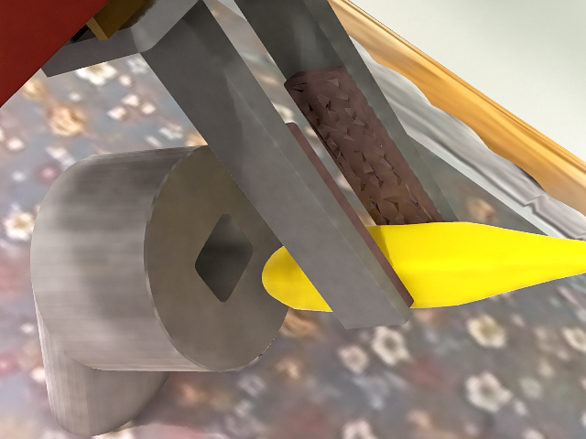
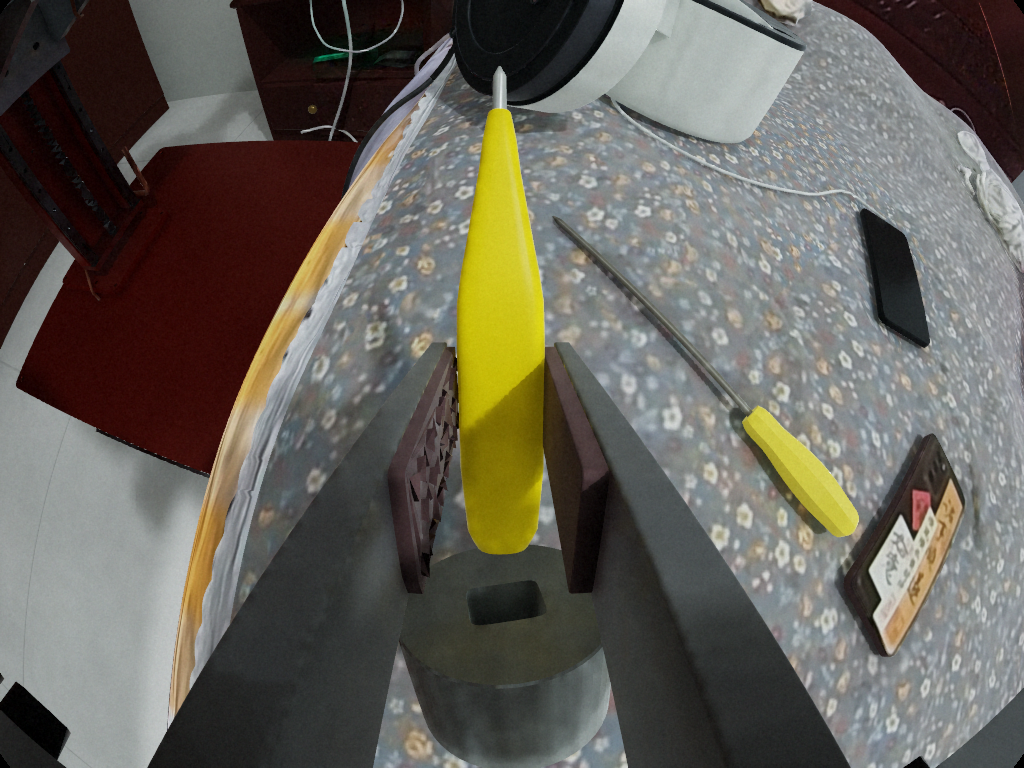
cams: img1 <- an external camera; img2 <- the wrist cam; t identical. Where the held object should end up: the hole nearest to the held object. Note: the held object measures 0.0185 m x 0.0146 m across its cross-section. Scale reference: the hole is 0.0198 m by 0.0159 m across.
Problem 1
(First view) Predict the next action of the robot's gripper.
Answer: Swing the held object's tail end 5° farther from the camera, pivoting on its leading end. Roll it 6° counterclockwise, as seen from its tail end. Move the held object 4 mm up in the image and 3 mm closer to the camera. Then push it straight in.
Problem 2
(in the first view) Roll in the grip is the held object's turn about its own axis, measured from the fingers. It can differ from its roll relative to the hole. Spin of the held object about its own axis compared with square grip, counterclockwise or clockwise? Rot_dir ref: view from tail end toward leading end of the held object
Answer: counterclockwise
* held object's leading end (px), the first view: (279, 272)
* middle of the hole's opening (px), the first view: (224, 257)
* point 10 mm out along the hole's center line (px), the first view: (254, 256)
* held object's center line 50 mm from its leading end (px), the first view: (428, 265)
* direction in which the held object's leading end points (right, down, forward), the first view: [-0.71, 0.05, 0.71]
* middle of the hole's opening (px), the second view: (505, 601)
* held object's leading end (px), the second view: (502, 542)
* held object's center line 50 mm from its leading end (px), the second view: (500, 347)
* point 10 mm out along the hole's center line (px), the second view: (502, 572)
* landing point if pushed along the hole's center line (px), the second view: (506, 589)
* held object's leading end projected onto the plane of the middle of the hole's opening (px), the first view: (232, 274)
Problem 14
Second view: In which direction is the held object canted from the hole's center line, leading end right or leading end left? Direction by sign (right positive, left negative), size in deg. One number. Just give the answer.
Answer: -3
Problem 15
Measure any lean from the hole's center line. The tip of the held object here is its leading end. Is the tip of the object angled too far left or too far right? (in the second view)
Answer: Too far left
